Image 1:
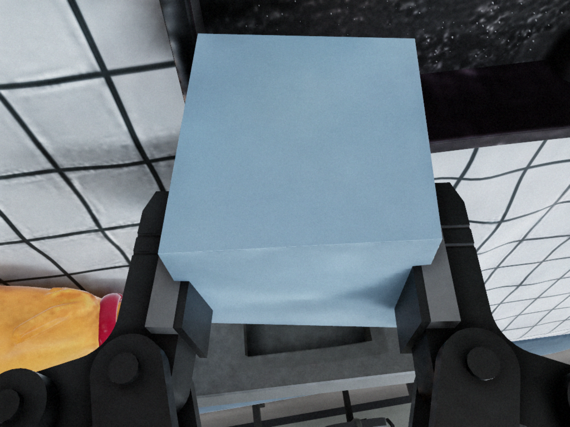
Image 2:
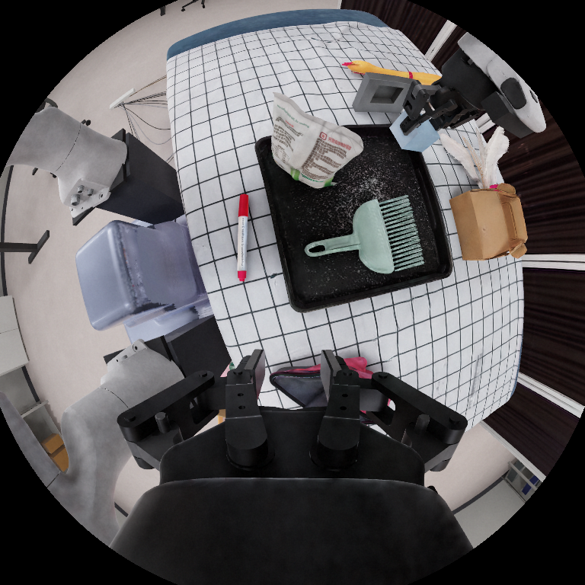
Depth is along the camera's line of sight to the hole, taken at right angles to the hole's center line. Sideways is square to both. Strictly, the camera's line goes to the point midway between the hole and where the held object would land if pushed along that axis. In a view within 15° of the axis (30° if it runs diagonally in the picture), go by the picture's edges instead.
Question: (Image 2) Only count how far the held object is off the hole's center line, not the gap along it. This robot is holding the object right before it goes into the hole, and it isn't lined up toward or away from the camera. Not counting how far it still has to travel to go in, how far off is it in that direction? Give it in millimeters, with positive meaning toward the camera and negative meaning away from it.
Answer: +8.8 mm

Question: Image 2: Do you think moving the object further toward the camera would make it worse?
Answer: Yes

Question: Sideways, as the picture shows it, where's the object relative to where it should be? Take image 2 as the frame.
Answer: Too far right

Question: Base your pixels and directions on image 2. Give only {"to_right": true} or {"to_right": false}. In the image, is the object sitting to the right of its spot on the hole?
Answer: {"to_right": true}

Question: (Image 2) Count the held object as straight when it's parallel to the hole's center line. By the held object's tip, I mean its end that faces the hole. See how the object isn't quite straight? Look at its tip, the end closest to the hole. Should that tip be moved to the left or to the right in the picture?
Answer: Right

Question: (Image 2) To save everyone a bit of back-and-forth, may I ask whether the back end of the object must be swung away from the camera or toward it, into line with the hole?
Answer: Away

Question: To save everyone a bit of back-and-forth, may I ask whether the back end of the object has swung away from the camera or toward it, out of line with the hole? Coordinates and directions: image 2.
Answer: Toward

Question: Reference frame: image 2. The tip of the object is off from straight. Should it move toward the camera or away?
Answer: toward

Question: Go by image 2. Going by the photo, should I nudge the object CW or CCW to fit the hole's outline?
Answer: Nudge it 8° CCW.

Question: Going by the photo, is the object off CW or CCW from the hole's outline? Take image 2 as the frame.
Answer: It's off 8° CW.

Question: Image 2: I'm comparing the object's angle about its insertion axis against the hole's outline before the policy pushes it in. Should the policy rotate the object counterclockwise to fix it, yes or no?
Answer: Yes.
